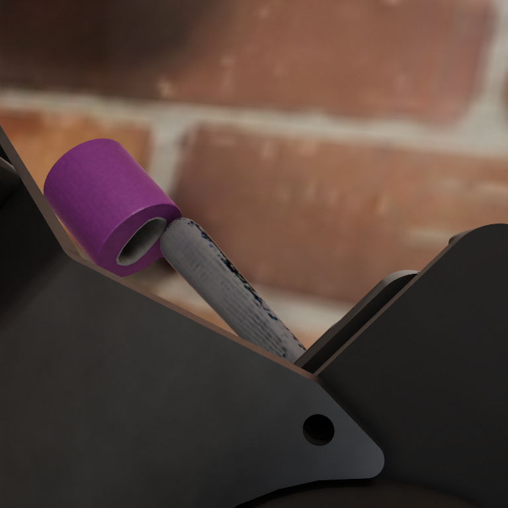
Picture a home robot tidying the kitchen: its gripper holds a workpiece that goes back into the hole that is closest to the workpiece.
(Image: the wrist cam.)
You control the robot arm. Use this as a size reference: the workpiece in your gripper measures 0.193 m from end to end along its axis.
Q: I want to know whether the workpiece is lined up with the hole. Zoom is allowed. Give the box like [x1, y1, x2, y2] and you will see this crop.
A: [70, 140, 290, 360]
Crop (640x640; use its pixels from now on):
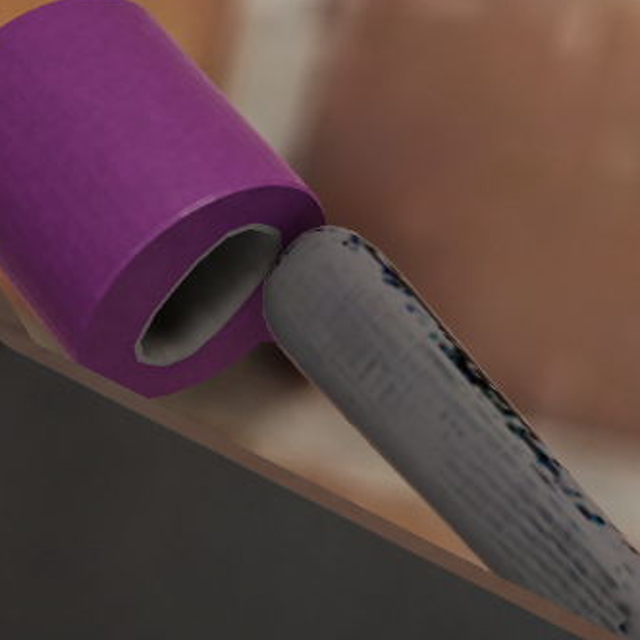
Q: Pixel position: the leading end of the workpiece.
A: [291, 256]
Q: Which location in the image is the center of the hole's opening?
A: [208, 295]
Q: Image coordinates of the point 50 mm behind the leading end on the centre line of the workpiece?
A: [585, 584]
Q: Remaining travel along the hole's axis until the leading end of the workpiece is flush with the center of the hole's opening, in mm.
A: 1.8 mm
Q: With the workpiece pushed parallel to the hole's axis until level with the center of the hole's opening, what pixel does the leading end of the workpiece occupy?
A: [282, 246]
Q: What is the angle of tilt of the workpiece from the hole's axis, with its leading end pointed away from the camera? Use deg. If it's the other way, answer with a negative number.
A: 0
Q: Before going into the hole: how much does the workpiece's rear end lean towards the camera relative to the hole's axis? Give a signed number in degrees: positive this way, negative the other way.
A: 0
